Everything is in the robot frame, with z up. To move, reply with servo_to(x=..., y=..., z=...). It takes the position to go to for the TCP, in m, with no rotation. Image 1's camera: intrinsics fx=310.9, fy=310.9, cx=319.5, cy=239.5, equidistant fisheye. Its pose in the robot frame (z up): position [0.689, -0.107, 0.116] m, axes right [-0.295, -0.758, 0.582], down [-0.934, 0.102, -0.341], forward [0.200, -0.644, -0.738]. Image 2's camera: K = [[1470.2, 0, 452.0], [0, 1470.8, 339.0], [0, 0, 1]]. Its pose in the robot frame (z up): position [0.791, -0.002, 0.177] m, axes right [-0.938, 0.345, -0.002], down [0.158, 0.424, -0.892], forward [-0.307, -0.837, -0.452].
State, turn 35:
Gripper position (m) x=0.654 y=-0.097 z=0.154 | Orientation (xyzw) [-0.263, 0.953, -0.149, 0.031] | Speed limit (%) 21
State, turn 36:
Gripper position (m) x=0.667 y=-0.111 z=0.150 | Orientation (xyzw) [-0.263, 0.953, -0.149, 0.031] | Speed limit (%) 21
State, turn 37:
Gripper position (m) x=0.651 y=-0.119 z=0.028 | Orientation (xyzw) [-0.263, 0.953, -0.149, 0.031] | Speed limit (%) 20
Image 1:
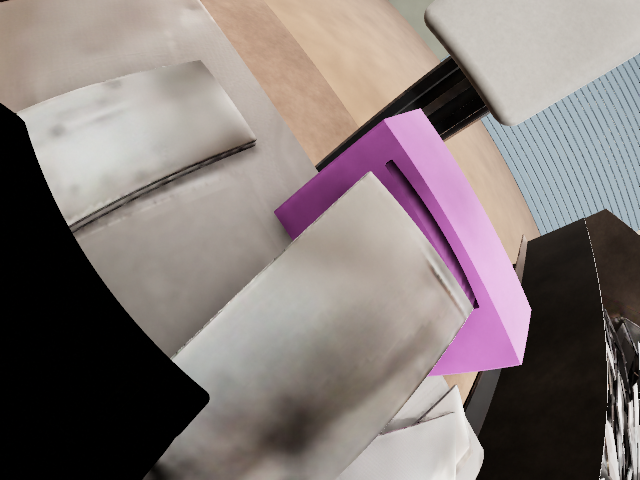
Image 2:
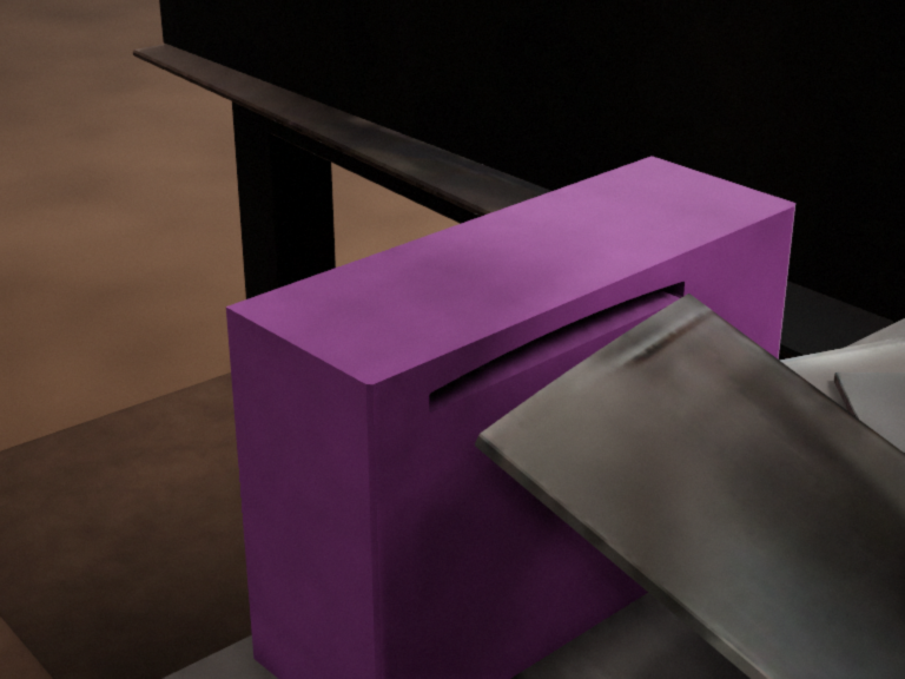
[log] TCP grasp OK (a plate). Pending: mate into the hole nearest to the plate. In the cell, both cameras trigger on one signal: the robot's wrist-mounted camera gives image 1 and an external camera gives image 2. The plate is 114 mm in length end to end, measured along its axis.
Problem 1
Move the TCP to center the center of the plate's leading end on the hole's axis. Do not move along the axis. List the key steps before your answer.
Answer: Now at x=0.651 y=-0.119 z=0.028
Move by x=-0.001 y=0.000 z=0.001
x: 0.651 - 0.001 = 0.650
y: -0.119 + 0.000 = -0.119
z: 0.028 + 0.001 = 0.029
=> servo_to(x=0.650, y=-0.119, z=0.029)
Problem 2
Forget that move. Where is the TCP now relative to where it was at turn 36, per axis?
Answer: x=-0.016 y=-0.008 z=-0.122
